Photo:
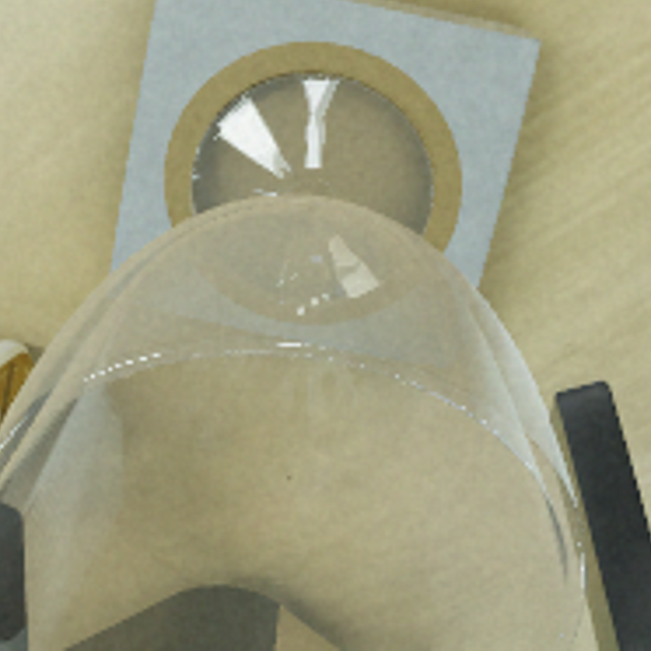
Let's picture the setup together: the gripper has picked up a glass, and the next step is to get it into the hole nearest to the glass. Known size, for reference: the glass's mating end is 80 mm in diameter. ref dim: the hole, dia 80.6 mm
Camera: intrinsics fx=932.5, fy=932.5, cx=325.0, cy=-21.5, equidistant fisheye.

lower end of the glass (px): (311, 193)
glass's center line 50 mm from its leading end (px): (306, 240)
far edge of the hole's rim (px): (292, 298)
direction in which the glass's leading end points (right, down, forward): [0.01, -0.03, 1.00]
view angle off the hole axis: 18°
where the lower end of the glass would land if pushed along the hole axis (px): (312, 189)
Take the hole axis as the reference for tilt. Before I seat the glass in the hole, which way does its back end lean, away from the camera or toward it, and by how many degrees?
Toward the camera, by 3 degrees.
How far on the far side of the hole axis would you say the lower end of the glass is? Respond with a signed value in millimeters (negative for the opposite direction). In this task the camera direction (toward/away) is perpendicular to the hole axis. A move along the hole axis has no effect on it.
-0.2
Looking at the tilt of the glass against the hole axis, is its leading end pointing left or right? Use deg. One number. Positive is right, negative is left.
-1
